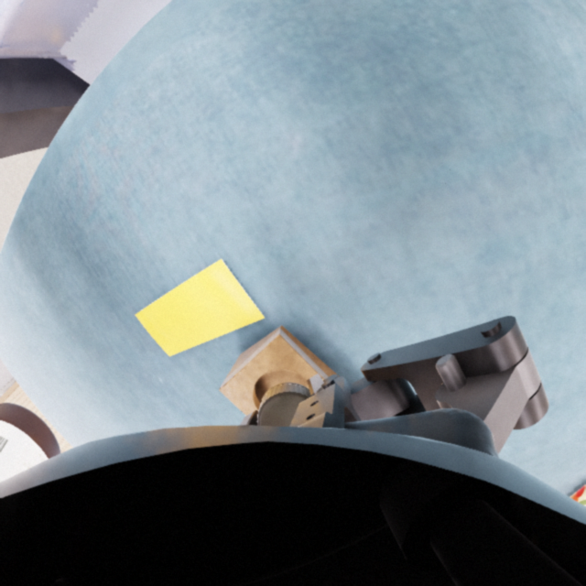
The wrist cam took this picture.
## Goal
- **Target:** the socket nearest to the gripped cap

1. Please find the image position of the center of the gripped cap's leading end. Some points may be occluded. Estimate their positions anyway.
[290, 411]
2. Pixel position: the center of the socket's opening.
[282, 397]
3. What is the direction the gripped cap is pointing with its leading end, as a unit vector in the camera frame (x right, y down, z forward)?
[-0.02, 0.09, 1.00]
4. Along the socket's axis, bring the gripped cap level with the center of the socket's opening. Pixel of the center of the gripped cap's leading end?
[289, 390]
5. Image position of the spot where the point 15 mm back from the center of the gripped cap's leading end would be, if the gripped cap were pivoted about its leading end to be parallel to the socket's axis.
[290, 425]
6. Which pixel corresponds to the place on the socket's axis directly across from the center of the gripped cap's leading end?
[282, 418]
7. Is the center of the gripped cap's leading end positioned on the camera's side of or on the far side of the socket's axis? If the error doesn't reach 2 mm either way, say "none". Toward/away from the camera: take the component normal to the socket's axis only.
camera's side
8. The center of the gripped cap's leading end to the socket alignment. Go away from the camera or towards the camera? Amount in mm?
away, 4.2 mm
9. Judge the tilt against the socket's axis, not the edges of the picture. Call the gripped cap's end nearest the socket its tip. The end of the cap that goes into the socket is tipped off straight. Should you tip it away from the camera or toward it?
toward
